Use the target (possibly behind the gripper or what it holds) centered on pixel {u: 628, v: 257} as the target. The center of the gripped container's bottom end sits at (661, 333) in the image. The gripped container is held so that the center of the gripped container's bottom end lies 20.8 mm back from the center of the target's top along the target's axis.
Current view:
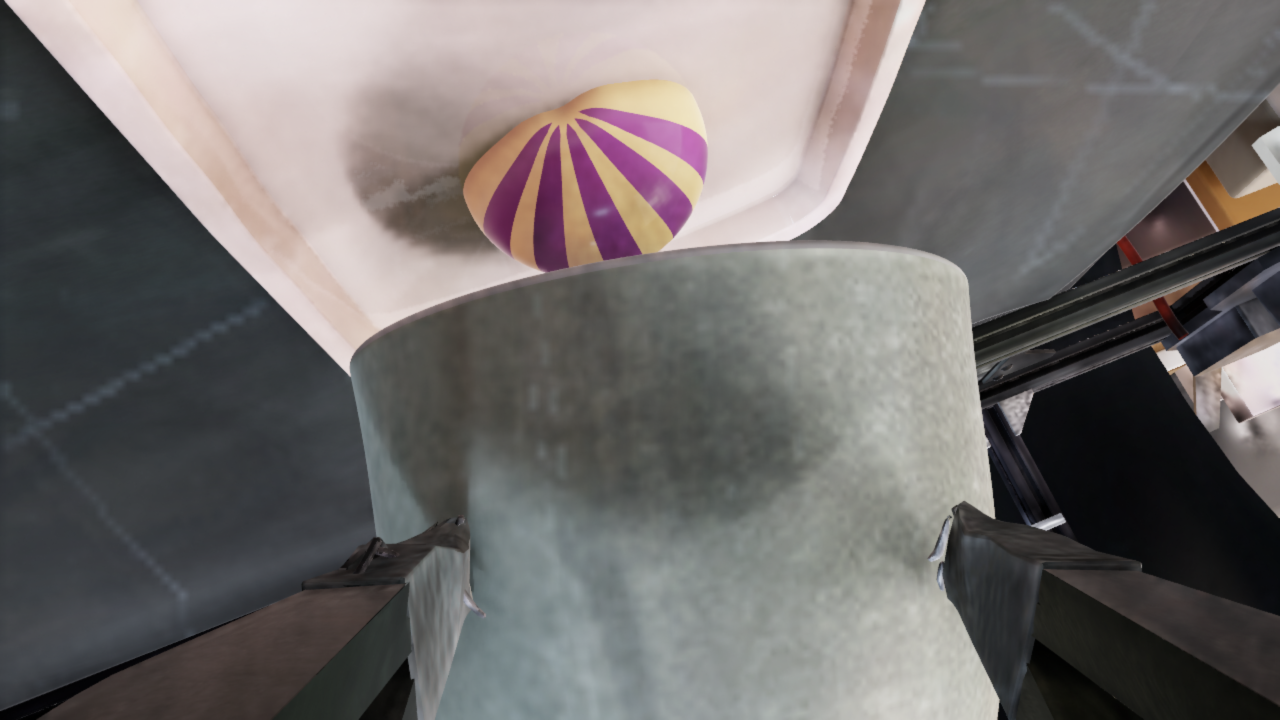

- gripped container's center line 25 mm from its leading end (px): (677, 452)
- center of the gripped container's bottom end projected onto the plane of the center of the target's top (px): (624, 249)

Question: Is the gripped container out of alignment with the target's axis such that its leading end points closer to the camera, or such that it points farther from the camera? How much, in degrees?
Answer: 7° closer

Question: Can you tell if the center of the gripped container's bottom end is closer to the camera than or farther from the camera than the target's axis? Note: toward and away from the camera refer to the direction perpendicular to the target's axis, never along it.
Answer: closer

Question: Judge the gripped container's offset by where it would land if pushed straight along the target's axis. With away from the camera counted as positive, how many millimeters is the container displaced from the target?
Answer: -4.6 mm
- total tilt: 17°
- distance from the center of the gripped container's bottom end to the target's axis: 4.6 mm
